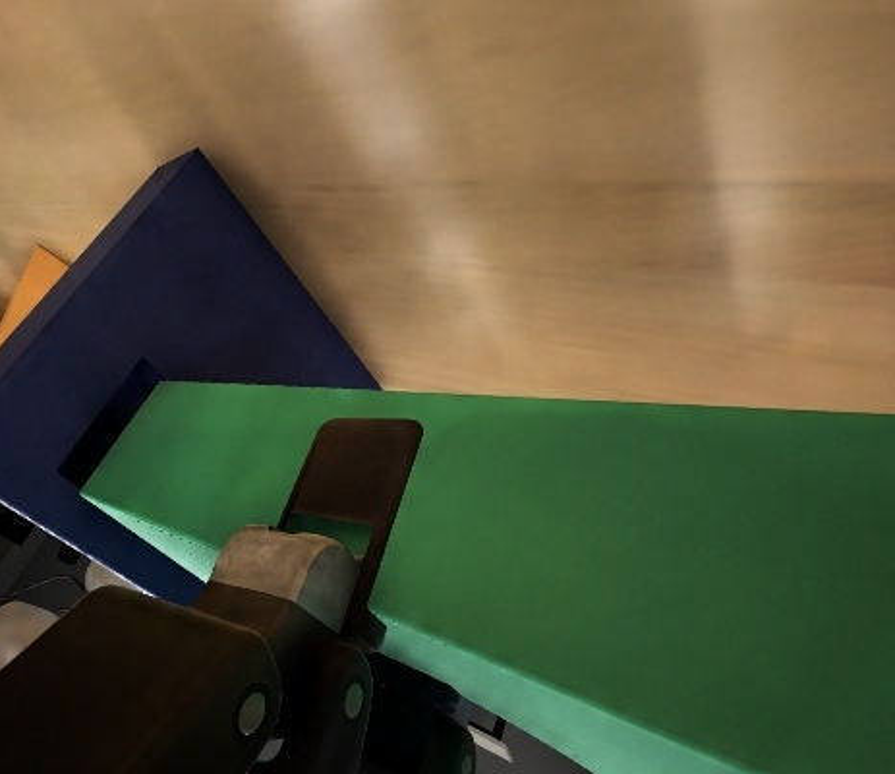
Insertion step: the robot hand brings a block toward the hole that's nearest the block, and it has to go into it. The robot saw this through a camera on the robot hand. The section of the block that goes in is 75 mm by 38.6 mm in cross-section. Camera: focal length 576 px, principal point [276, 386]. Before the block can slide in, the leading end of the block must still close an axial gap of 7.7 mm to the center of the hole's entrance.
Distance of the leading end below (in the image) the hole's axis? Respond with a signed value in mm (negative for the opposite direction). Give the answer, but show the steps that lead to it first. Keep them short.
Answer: Leading end at [204, 503], hole at [189, 483]
Gap along the axis ≈ 7.7 mm
Pushed straight in, it lands at [191, 499]
Its miss has a component of 15.1 px toward the bottom of the picture
Scale that way ≈ 3.19 px/mm
Offset = 15.1 / 3.19 = 4.7 mm
=> 4.7

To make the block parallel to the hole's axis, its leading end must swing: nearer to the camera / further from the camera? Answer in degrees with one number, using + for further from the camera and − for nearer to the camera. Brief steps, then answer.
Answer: Leading end at [204, 503]
50 mm back along its center line: [322, 538]
If it were straight, that would be at [322, 538]
The difference has a component of 0.1 px further from the camera
At about 2.69 px/mm, that's 0.1 / 2.69 = 0.0 mm
Its rear end leans asin(0.0 / 50) = 0° that way
=> 0

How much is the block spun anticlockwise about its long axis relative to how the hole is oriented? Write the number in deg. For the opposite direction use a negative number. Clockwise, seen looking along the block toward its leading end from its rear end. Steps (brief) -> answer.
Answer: Across its leading end, its midline runs from [171, 559] to [235, 452]
Matched to the hole, that would run from [171, 559] to [235, 452]
So it's rolled about 0°
=> 0

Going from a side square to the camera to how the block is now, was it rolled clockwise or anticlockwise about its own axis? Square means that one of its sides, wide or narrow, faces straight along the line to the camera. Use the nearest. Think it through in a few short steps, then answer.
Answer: Across its leading end, its midline runs from [171, 559] to [235, 452]
Square to the camera, that would run from [185, 565] to [223, 444]
So it's rolled about 18° clockwise
=> clockwise

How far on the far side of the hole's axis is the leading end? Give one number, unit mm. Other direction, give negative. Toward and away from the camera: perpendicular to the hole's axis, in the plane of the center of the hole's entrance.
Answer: 2.3

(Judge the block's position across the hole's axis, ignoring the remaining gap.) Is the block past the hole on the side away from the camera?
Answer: Yes
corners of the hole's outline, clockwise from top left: [141, 355], [287, 491], [231, 595], [55, 471]
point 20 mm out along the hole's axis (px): [227, 493]
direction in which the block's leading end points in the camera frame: [-0.67, -0.02, 0.74]
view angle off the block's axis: 37 degrees
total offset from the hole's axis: 5.3 mm
